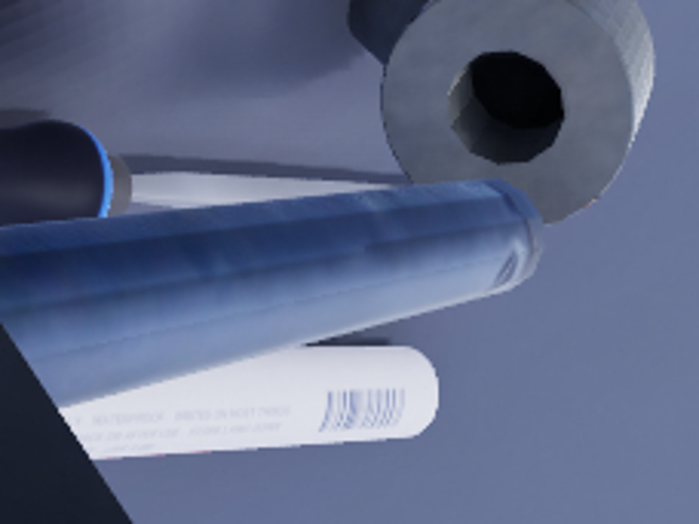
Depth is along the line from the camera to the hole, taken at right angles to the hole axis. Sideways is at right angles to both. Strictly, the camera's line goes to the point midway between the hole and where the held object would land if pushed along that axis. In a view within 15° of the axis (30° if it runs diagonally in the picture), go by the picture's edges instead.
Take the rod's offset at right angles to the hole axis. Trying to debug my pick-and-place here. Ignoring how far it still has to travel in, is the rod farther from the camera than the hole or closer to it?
Farther
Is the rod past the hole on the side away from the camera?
Yes
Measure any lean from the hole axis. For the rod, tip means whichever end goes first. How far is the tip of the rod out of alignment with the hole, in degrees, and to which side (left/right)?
15 degrees, right
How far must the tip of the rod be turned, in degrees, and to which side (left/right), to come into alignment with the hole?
15 degrees, left
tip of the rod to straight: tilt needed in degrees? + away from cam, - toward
-8°
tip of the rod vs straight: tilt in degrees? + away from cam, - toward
+8°
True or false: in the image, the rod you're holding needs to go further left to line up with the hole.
True
